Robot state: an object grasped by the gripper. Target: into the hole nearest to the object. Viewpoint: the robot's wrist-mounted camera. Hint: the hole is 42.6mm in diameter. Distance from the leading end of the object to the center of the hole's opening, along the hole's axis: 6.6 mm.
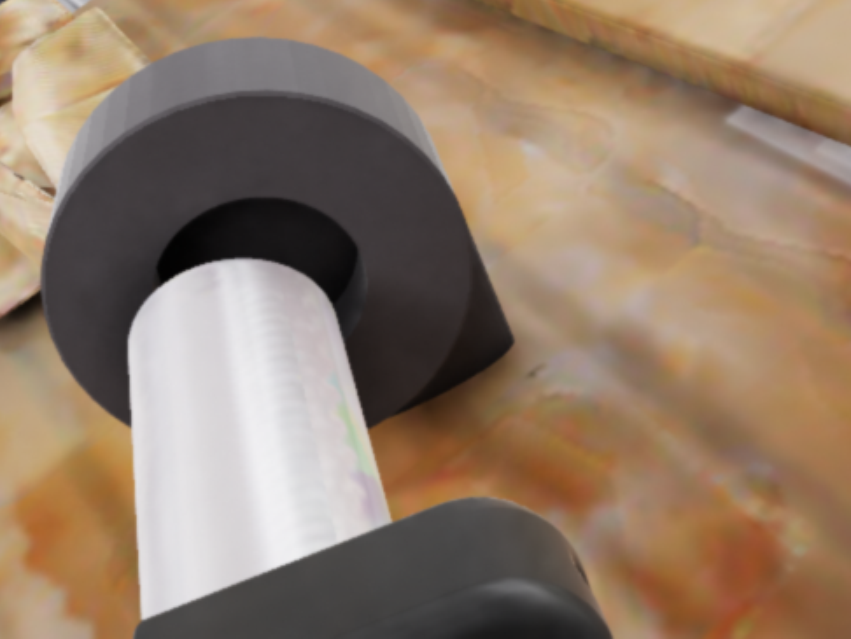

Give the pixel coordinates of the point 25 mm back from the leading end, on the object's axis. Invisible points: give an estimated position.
(248, 431)
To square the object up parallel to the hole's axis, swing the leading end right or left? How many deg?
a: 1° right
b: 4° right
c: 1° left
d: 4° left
b
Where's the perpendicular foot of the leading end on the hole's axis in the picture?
(262, 310)
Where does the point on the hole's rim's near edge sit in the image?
(254, 197)
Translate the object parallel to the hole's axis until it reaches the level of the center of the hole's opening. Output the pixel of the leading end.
(232, 319)
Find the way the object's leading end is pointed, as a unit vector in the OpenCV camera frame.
[-0.16, -0.59, 0.79]
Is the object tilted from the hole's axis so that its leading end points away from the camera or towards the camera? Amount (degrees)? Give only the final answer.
8° towards
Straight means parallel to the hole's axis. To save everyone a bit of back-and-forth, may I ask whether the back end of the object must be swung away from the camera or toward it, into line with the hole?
Toward
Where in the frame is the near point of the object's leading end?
(228, 256)
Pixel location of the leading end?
(233, 338)
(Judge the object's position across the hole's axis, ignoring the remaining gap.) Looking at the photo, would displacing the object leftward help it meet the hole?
No
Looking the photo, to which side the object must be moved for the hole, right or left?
Right
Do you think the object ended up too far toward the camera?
No
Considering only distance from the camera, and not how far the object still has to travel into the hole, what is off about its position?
It is too far from the camera
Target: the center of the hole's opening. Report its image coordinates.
(260, 292)
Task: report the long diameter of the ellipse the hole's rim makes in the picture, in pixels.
214
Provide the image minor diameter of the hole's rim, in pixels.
181
